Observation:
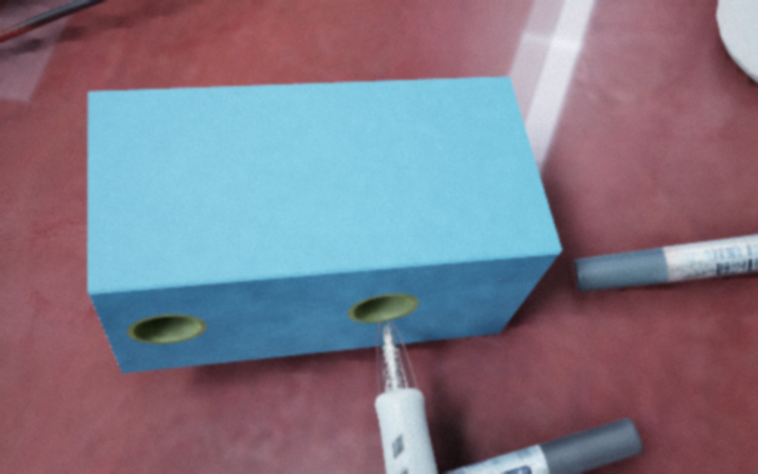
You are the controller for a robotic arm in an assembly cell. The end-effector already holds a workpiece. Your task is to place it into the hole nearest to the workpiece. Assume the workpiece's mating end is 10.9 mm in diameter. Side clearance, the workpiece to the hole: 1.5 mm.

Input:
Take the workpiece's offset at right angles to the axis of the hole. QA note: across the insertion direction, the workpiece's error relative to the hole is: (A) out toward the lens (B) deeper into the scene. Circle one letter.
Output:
B
